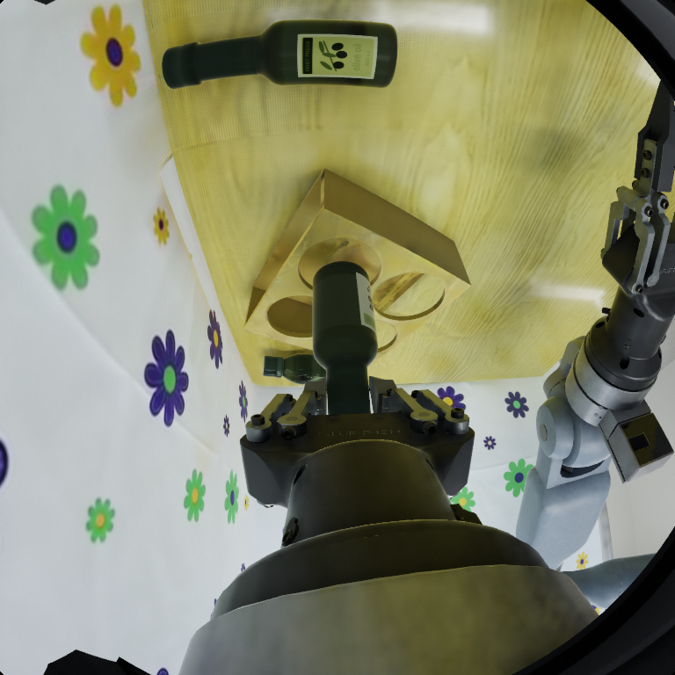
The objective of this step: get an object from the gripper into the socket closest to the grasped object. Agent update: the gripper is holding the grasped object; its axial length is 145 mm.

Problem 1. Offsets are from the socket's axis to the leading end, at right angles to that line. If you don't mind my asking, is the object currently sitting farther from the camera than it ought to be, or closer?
farther
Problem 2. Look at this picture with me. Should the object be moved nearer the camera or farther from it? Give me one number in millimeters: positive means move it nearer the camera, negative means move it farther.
+7 mm
